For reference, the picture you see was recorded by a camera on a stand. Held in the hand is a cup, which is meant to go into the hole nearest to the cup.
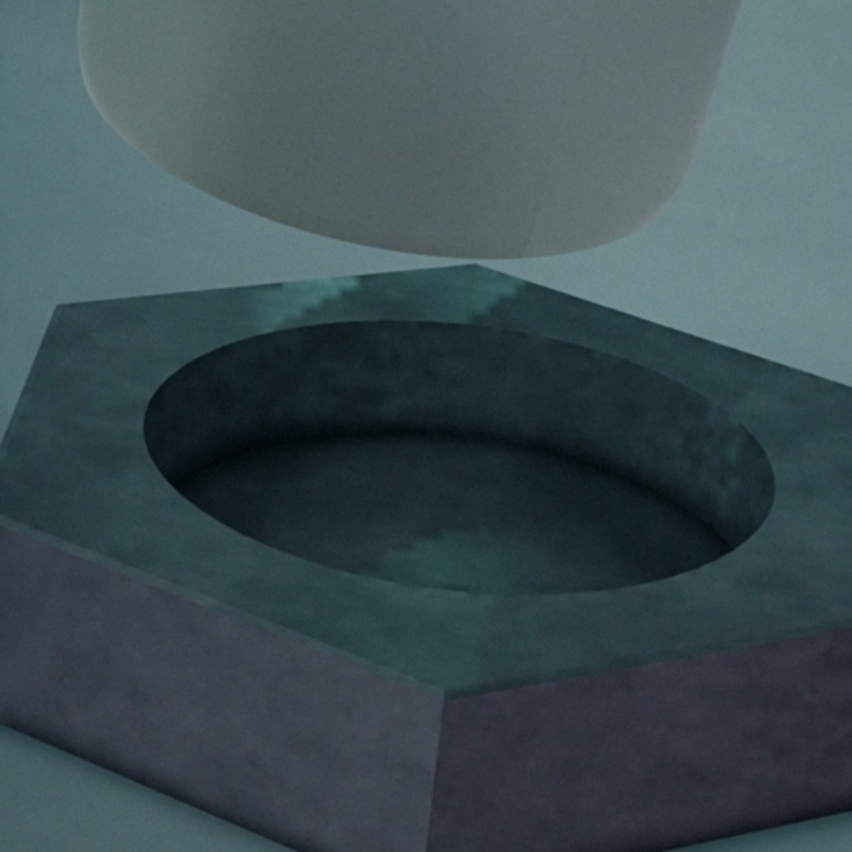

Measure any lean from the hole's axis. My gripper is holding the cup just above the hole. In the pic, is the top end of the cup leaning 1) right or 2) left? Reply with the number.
1
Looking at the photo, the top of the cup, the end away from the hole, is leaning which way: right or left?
right
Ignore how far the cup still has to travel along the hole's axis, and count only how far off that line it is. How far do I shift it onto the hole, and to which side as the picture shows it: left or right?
14.0 mm to the right
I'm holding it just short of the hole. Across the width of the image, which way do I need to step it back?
To the right.
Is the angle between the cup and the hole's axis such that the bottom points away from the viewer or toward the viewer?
away
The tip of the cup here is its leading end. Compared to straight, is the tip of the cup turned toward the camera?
No
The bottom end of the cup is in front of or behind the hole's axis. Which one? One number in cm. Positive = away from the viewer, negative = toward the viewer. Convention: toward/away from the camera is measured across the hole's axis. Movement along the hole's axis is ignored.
1.05
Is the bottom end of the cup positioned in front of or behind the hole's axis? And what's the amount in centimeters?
behind, 1.05 cm
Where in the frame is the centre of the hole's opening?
(462, 445)
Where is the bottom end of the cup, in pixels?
(383, 114)
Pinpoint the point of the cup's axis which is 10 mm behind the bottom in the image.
(399, 40)
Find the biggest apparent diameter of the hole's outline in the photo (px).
633 px
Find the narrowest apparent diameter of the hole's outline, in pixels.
265 px
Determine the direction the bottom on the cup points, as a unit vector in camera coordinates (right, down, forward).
[-0.22, 0.84, 0.50]
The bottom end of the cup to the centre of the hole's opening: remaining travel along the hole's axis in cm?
3.85 cm
